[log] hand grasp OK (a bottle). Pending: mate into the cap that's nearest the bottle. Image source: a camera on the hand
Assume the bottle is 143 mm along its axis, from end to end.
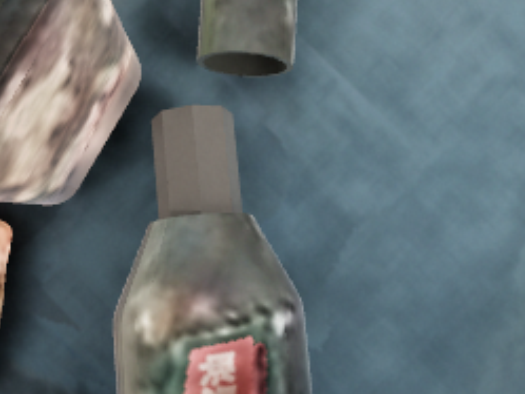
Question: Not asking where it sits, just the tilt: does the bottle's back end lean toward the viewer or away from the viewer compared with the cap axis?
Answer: Toward
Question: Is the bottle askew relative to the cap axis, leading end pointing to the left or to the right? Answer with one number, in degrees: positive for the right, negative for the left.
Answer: -9
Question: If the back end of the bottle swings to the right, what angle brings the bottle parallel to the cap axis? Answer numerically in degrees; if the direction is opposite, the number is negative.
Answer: -9
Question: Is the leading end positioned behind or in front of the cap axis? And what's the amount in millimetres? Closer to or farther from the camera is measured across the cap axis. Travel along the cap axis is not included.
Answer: Unclear from this view: somewhere between 5.0 mm in front and 5.0 mm behind. I'd look again from closer, or from another side.
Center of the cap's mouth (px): [245, 65]
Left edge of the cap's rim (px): [202, 62]
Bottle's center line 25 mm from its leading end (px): [199, 205]
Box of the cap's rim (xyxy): [203, 53, 286, 75]
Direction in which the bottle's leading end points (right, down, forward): [-0.09, -0.98, 0.16]
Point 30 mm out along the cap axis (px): [238, 170]
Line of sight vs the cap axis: 75°
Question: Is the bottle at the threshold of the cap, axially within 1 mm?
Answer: No
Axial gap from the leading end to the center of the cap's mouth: 16.4 mm
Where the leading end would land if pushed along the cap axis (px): [196, 58]
